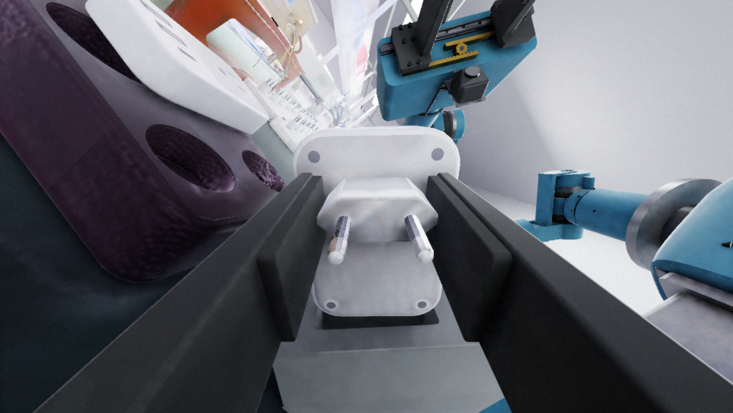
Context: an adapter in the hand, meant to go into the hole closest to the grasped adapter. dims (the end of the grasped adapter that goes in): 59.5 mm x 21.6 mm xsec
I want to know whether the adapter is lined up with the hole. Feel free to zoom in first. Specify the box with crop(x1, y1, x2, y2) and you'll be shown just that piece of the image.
crop(250, 80, 580, 410)
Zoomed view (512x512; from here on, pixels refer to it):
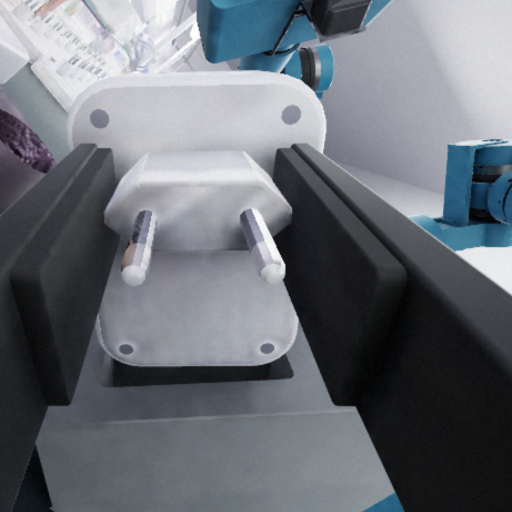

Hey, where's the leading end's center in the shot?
[195, 342]

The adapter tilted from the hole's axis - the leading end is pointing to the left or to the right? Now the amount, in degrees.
1° right

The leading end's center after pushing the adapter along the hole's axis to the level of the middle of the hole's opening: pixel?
[195, 348]

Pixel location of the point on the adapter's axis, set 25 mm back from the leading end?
[195, 281]

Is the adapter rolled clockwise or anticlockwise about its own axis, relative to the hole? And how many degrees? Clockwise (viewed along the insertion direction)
4° clockwise

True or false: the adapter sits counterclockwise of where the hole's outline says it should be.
False.

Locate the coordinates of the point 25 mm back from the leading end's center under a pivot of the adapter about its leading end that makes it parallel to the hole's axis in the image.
[197, 281]

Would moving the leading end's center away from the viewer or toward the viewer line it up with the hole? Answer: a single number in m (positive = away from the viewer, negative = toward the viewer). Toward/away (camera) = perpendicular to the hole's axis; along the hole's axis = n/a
-0.0019

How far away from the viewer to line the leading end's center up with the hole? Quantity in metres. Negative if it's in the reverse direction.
-0.0019

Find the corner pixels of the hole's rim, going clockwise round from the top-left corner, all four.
[109, 330], [273, 324], [296, 378], [98, 388]

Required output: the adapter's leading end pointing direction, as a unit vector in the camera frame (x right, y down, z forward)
[0.02, 0.92, 0.38]

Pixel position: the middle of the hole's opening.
[195, 352]

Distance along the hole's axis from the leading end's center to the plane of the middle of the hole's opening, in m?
0.0026 m

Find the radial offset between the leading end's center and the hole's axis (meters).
0.0019
